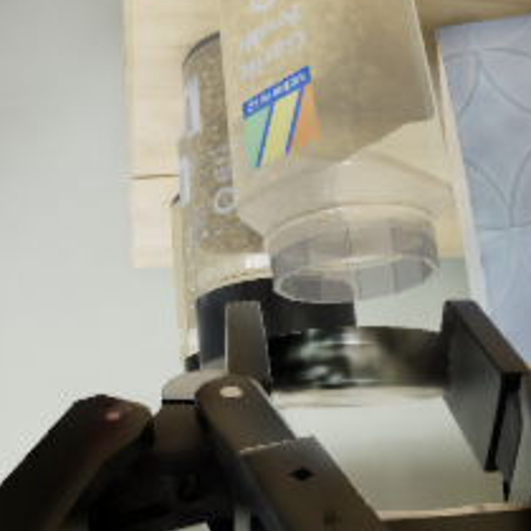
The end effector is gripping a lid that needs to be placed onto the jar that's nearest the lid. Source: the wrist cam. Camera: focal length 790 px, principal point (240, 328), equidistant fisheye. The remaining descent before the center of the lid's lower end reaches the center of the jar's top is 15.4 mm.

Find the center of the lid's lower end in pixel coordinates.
(350, 345)
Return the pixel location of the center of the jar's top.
(356, 280)
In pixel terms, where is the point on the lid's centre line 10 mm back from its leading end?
(352, 391)
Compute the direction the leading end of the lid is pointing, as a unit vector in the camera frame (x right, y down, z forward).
[-0.02, -0.98, 0.20]
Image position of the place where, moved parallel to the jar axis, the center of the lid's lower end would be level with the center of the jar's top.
(342, 278)
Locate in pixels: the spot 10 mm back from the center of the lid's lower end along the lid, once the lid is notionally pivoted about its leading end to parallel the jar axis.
(354, 390)
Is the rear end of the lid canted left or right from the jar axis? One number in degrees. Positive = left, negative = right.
+3
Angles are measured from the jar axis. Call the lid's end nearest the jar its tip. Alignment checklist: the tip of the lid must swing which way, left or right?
left
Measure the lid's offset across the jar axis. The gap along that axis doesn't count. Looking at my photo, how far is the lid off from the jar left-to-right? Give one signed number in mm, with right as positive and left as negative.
-3.0 mm
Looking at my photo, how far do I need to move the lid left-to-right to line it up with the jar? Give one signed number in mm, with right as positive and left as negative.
+3.0 mm
